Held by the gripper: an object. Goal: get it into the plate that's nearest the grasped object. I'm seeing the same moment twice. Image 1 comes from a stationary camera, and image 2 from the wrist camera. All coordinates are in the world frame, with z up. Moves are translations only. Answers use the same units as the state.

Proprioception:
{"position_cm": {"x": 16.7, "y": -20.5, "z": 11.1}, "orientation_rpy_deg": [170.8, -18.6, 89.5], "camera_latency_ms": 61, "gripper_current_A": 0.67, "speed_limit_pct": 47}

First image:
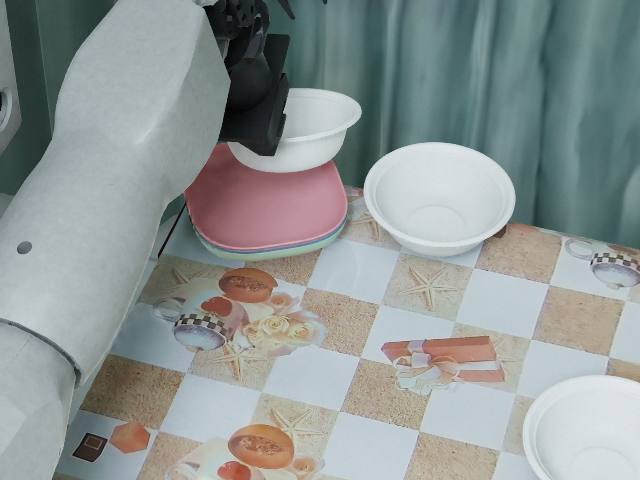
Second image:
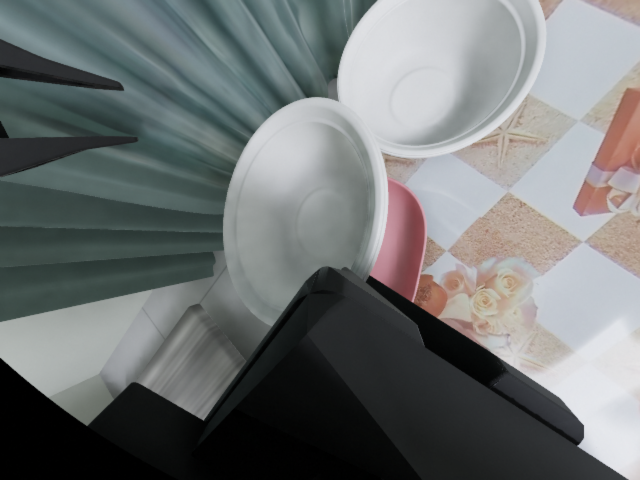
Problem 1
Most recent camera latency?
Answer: 61 ms
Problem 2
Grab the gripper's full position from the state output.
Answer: {"x": 16.7, "y": -20.5, "z": 11.1}
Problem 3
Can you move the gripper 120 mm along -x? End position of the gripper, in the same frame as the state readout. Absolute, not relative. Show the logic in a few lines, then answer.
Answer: Now at {"x": 16.7, "y": -20.5, "z": 11.1}
Move by {"x": -12.0, "y": 0.0, "z": 0.0}
x: 16.7 - 12.0 = 4.7
y: -20.5 + 0.0 = -20.5
z: 11.1 + 0.0 = 11.1
Final answer: {"x": 4.7, "y": -20.5, "z": 11.1}
